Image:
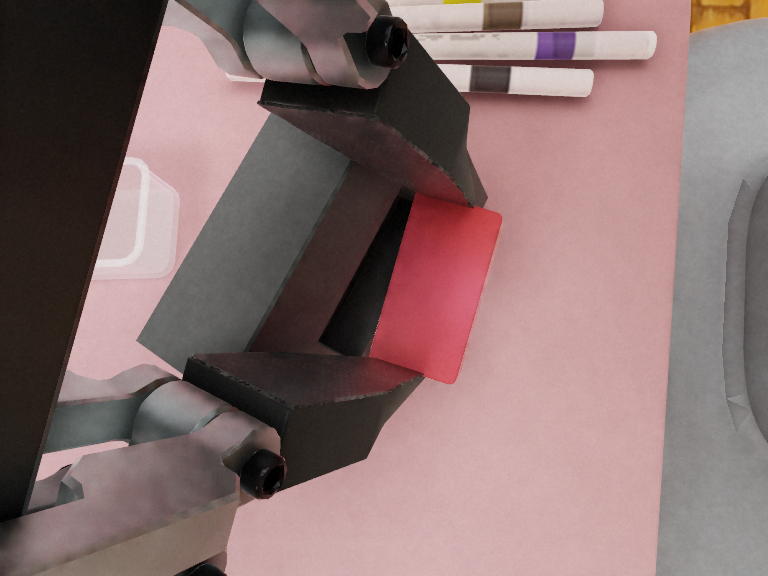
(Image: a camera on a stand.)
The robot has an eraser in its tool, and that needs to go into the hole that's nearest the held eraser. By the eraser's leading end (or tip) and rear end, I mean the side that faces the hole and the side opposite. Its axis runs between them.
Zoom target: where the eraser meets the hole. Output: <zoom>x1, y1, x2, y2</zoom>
<zoom>240, 70, 550, 380</zoom>
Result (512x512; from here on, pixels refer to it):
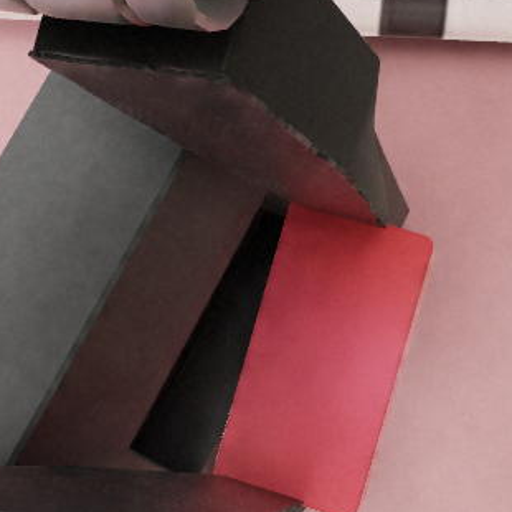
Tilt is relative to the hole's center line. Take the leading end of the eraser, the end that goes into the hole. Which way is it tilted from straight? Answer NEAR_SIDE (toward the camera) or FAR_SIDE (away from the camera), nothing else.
NEAR_SIDE
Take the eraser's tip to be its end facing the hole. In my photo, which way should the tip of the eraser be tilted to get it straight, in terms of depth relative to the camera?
Away from the camera
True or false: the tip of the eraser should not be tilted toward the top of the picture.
False
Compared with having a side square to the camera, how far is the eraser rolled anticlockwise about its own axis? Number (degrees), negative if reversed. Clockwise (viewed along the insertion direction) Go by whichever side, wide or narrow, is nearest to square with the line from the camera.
0.3
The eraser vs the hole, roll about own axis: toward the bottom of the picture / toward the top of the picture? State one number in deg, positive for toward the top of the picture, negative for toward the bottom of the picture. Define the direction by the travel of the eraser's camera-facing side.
-13.0
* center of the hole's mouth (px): (235, 332)
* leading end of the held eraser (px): (260, 340)
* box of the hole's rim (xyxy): [126, 165, 326, 484]
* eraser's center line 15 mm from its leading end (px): (361, 368)
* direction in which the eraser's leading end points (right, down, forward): [-0.94, -0.27, 0.22]
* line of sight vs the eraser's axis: 78.2 degrees
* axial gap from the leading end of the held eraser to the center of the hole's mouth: 4 mm
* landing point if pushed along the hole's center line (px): (236, 329)
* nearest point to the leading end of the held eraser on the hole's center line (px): (259, 343)
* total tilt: 18.0 degrees
